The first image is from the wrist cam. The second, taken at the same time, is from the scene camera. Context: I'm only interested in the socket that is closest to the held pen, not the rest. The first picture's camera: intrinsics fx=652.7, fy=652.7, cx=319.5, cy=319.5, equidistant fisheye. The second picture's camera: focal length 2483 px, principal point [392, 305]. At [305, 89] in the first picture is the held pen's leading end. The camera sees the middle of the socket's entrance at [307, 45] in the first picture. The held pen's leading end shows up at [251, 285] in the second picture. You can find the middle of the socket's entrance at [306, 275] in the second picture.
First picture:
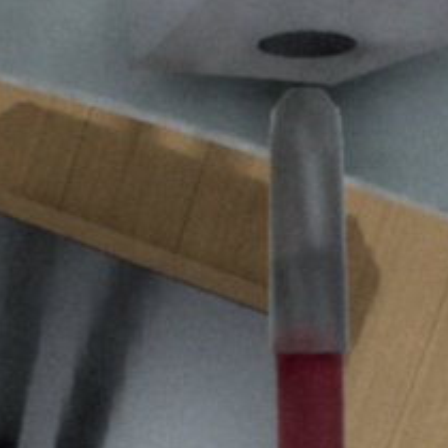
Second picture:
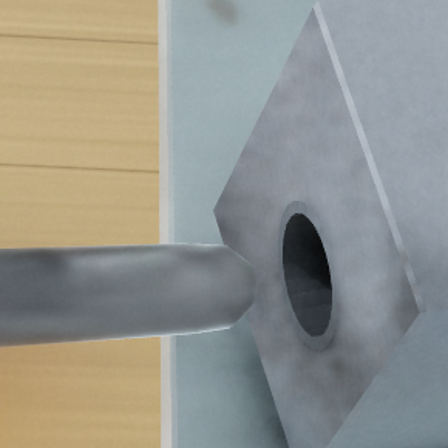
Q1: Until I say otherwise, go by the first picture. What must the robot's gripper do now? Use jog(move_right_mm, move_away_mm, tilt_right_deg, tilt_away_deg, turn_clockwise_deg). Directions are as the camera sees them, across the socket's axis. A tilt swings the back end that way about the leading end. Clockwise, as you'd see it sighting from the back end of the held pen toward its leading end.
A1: jog(0.4, -0.4, 0, 7, 0)
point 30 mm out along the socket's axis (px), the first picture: [310, 233]
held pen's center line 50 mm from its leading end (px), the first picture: [310, 412]
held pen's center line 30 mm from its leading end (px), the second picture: [21, 297]
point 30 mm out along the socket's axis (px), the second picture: [77, 313]
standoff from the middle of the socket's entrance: 7.2 mm
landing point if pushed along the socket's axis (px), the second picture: [305, 276]
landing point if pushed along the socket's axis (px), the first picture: [304, 45]
